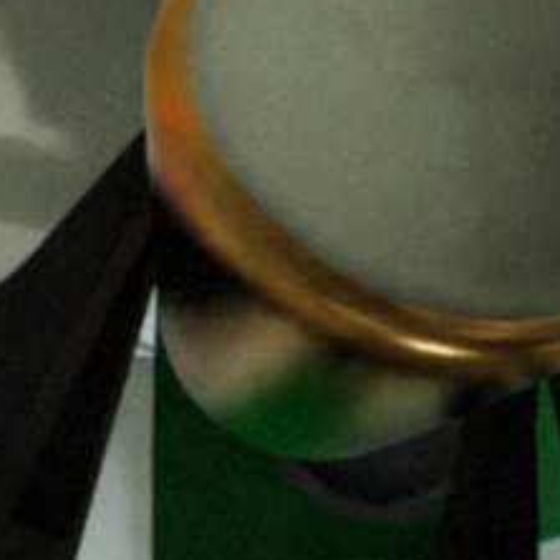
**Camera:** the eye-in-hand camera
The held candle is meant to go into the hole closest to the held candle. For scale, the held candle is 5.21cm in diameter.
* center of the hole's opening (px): (397, 381)

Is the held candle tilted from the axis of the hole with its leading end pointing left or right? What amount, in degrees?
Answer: right, 1°
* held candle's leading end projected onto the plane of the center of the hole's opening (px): (290, 344)
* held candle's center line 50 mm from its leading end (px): (416, 140)
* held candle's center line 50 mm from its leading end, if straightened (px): (422, 135)
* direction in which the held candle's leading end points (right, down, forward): [-0.10, 0.54, 0.84]
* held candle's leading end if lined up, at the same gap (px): (454, 348)
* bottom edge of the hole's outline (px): (403, 505)
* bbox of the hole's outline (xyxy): [272, 266, 508, 504]

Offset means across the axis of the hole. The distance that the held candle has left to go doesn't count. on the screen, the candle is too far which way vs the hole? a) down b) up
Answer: b

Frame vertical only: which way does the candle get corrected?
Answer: Toward the bottom
